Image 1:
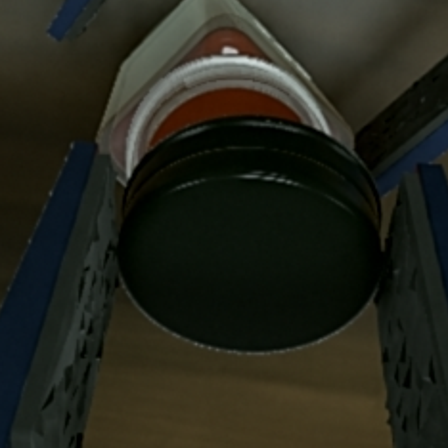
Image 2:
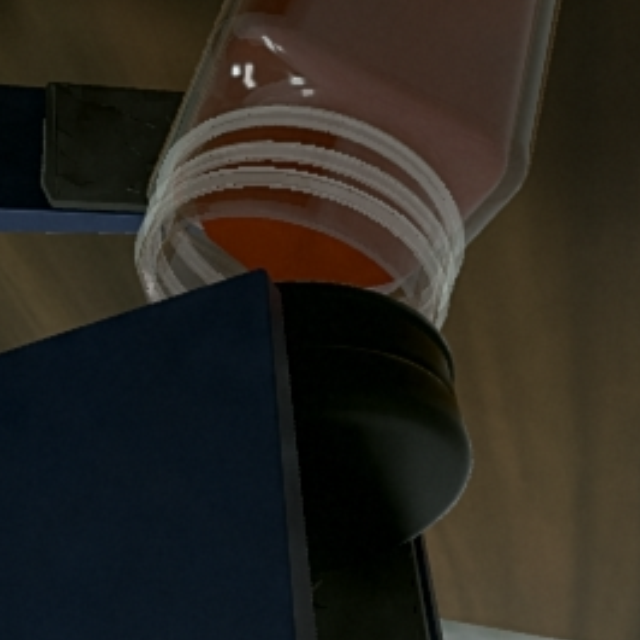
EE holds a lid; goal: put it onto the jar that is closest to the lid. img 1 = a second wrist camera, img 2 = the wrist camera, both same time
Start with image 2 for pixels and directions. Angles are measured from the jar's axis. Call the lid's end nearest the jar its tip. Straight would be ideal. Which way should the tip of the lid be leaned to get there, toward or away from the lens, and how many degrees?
Toward the lens, 7°
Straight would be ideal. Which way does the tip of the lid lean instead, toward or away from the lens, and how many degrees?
Away from the lens, 7°
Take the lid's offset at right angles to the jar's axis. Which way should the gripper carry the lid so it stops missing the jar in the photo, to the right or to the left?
It should carry it to the left.
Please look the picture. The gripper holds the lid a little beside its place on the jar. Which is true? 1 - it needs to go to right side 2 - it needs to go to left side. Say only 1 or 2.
2
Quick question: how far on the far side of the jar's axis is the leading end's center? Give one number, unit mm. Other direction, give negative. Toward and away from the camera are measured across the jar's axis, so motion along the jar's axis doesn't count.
-3.0
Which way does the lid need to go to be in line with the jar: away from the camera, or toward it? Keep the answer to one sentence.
It needs to go away from the camera.
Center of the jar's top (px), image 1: [232, 176]
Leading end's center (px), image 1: [250, 217]
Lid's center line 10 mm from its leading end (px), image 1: [248, 262]
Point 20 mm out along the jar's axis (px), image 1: [240, 215]
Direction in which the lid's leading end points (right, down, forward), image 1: [0.08, -0.68, 0.72]
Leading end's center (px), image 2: [259, 406]
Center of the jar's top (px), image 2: [278, 313]
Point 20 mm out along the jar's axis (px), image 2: [232, 460]
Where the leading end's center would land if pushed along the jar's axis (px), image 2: [292, 301]
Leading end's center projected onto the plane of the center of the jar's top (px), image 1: [243, 190]
